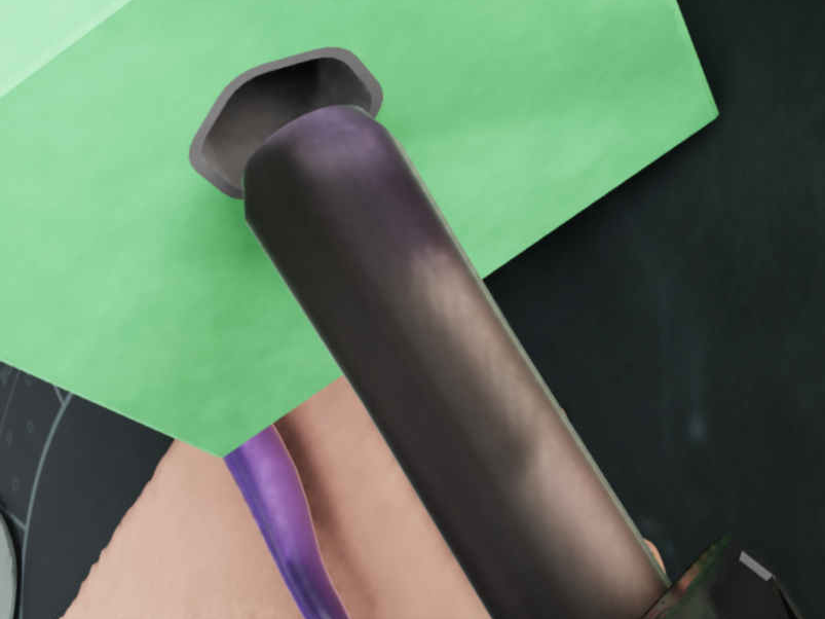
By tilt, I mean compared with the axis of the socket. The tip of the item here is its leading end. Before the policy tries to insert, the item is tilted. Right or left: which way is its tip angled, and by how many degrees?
Left, 2 degrees
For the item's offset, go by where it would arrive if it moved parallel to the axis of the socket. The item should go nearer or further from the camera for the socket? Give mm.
Further, 2.4 mm.
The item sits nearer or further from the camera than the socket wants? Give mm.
Nearer, 2.4 mm.
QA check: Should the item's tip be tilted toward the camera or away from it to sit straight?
The tip should be tilted 9° away from the camera.
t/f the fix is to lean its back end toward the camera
true
